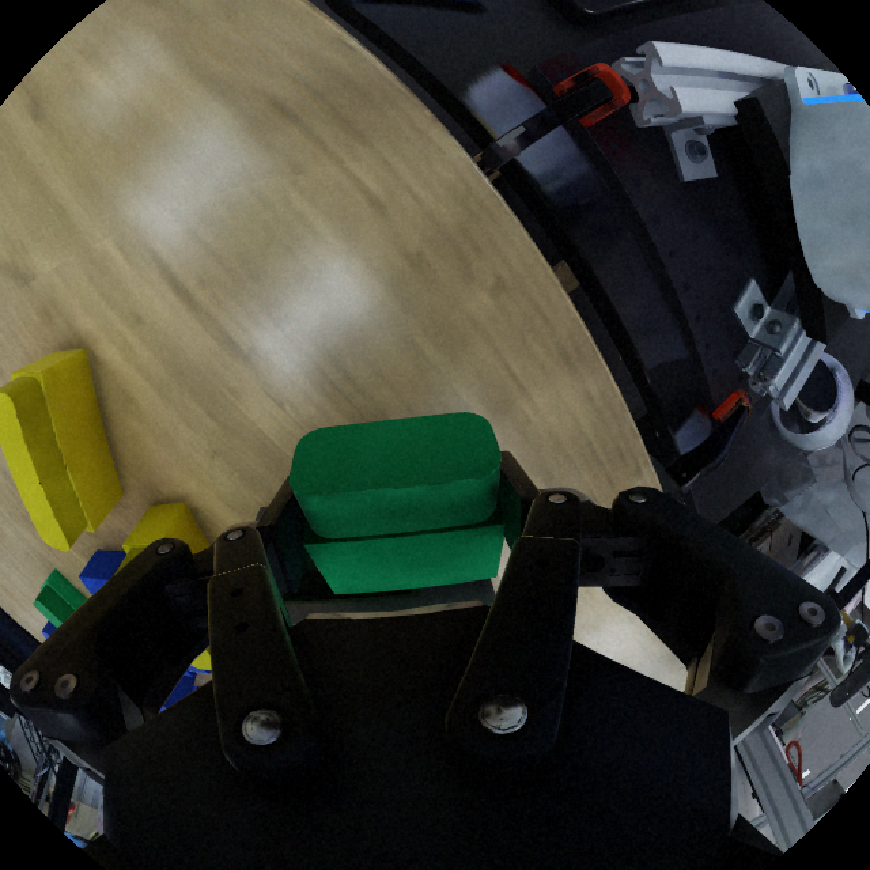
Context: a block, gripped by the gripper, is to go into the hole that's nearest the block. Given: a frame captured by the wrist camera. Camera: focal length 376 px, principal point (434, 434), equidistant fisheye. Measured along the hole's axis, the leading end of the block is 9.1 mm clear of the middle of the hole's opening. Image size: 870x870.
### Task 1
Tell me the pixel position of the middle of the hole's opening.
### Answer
(335, 570)

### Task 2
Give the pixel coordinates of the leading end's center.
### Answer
(412, 553)

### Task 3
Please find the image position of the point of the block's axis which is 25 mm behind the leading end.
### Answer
(405, 518)

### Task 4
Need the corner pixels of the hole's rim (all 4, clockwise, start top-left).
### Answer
(274, 549), (407, 539), (411, 593), (259, 601)

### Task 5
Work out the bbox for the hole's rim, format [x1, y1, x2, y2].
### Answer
[259, 539, 411, 601]

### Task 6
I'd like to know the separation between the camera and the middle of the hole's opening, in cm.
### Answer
16.5 cm

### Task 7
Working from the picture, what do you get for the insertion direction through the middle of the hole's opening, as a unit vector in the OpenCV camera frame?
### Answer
[0.06, 0.88, 0.46]

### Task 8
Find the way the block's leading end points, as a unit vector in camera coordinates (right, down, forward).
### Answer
[0.05, 0.74, 0.67]

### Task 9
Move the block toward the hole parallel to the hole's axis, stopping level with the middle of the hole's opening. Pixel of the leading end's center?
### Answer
(414, 568)

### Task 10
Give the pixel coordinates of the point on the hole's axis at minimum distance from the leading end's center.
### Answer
(330, 556)

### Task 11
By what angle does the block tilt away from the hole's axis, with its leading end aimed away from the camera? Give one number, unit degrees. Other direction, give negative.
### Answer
+14

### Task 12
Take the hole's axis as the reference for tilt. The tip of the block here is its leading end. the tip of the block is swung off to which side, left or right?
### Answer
right

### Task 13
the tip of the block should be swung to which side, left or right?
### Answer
left

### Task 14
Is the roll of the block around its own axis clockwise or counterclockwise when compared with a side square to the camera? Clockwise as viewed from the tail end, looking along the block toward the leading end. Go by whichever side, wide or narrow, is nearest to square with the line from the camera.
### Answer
clockwise

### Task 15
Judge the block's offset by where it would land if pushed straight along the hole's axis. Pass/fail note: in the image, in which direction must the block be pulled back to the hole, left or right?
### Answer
Left
